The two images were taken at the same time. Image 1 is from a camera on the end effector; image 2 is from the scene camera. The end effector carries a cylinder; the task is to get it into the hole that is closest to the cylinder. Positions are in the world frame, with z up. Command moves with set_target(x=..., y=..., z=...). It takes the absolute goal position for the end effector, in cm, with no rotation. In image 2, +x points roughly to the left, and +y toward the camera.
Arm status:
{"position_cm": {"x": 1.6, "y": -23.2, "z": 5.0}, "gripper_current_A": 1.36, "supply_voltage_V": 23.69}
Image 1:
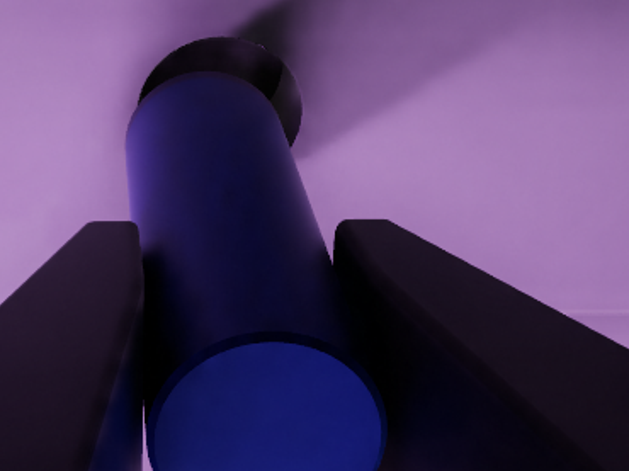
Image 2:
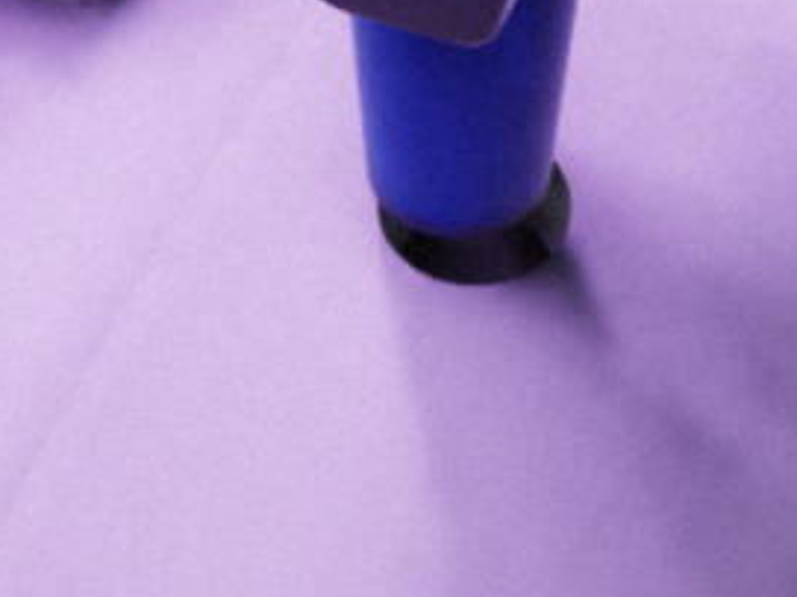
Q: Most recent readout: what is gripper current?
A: 1.36 A

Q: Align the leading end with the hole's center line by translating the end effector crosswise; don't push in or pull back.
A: set_target(x=1.4, y=-23.0, z=5.0)
